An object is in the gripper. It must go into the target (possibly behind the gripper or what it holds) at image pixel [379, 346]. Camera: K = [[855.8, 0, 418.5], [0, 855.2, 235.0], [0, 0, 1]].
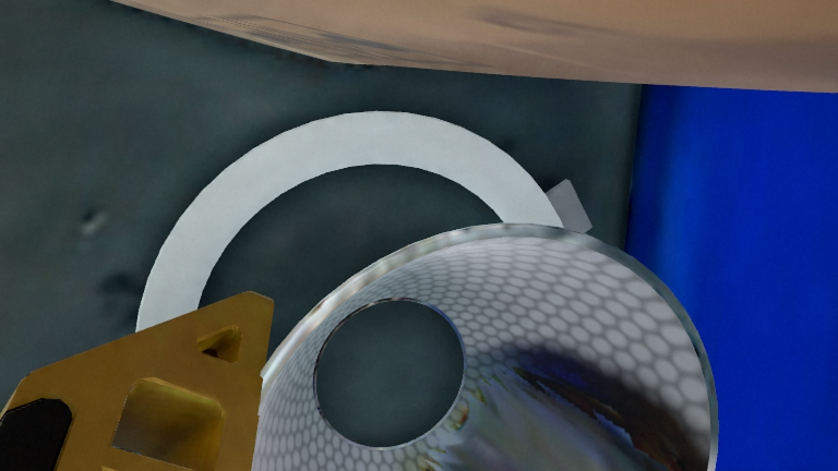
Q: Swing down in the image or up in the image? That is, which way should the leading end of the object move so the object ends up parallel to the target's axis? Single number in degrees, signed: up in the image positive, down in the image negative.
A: -0.9

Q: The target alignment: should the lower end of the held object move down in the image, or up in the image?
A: up

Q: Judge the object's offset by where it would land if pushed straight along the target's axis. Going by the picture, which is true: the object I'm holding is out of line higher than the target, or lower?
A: lower
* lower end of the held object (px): (392, 375)
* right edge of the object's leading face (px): (473, 364)
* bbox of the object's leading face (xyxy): [305, 290, 473, 457]
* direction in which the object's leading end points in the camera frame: [-0.34, -0.21, 0.92]
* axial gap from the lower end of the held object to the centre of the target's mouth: 6 mm
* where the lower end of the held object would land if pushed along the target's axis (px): (382, 364)
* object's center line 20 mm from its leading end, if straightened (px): (430, 416)
